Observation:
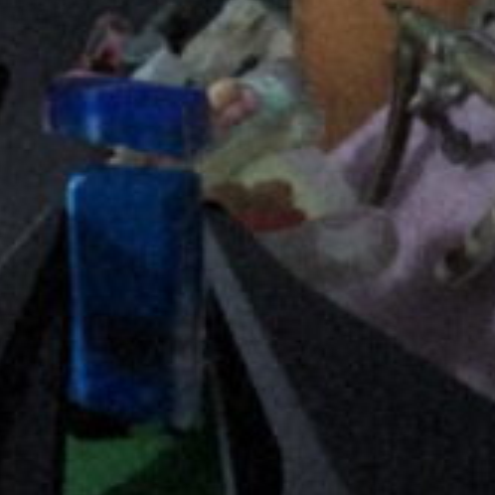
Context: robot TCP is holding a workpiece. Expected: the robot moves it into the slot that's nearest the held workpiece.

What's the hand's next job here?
Roll the workpiece 27° anticlockwise, as seen from its back end. Then slide it straight in.
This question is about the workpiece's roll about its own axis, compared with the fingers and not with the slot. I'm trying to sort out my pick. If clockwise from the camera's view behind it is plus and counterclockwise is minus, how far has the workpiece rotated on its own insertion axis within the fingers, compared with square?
19°
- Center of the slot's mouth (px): (134, 415)
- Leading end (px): (135, 408)
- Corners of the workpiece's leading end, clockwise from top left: (87, 381), (200, 407), (189, 437), (69, 407)
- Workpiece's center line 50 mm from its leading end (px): (143, 186)
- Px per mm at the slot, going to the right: 4.9
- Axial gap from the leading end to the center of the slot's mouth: 2.2 mm
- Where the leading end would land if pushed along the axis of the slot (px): (135, 415)
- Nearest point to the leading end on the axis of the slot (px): (135, 408)
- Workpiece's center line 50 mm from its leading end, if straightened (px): (147, 190)
